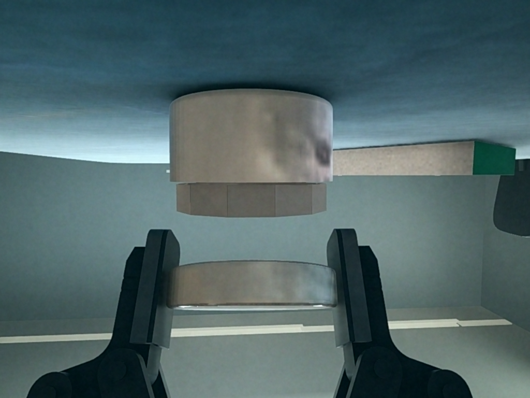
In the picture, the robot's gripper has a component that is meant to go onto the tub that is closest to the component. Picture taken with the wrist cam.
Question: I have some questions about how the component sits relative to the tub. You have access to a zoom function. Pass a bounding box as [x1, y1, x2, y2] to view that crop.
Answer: [130, 128, 400, 398]
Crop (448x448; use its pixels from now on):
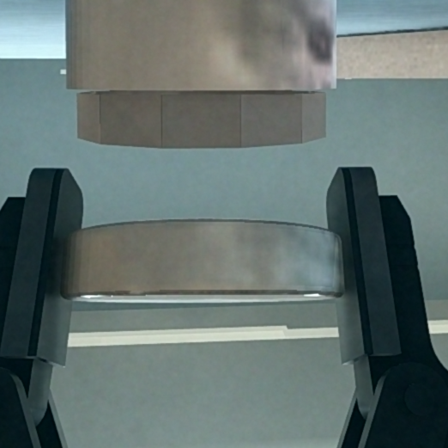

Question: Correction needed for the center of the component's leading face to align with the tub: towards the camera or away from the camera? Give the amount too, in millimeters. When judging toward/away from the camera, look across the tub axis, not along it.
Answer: Hard to tell from this view: somewhere between 2.0 mm towards and 9.0 mm away. A closer look or another angle would help.

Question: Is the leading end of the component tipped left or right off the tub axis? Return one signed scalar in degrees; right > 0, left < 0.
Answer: 0

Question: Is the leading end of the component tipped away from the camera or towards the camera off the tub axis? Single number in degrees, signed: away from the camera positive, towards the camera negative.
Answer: 22

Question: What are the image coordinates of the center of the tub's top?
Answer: (202, 134)

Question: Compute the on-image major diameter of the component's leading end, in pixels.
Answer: 276 px

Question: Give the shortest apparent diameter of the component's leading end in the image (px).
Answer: 36 px

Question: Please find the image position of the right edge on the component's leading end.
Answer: (337, 238)

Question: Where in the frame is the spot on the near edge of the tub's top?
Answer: (202, 148)

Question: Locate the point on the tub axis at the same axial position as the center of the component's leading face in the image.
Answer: (202, 237)

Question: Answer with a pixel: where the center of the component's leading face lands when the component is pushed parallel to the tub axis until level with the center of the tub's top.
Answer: (203, 134)

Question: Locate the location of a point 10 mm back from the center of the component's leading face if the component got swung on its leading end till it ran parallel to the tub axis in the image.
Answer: (203, 283)
